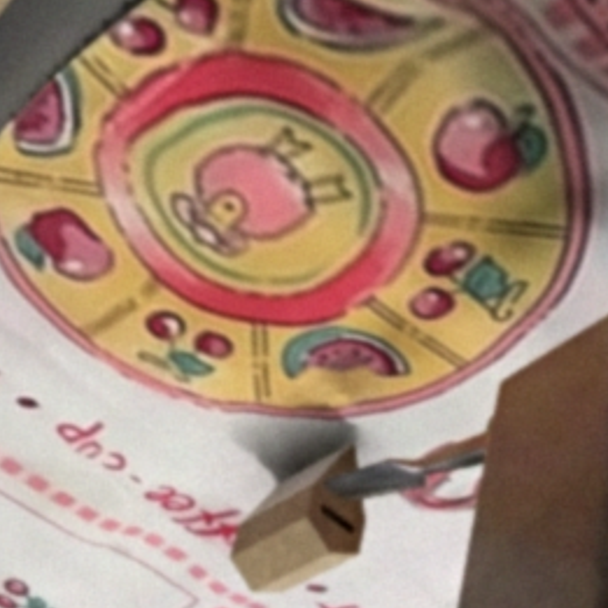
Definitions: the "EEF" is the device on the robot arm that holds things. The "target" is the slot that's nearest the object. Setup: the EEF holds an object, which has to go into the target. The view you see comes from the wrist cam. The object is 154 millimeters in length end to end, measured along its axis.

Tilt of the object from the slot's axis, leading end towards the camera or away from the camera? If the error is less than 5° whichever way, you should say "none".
Away

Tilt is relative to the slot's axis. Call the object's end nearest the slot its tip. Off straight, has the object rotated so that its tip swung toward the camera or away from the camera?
Away from the camera

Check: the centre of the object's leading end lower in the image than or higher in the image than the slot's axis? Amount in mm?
4.5 mm higher

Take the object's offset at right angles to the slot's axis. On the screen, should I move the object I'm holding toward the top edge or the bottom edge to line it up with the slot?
bottom

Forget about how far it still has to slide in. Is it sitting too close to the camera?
Yes

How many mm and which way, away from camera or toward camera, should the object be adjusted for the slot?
3.6 mm away from the camera.

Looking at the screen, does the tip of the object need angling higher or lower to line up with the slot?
Lower

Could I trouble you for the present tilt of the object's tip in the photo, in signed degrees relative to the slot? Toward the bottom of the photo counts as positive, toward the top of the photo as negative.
-6°
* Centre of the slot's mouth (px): (337, 519)
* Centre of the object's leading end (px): (332, 492)
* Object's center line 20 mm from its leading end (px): (398, 470)
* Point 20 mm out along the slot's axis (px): (414, 478)
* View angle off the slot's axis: 49°
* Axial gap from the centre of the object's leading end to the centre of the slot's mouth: 5.0 mm
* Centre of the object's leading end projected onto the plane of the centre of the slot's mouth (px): (314, 502)
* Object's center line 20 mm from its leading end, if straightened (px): (412, 450)
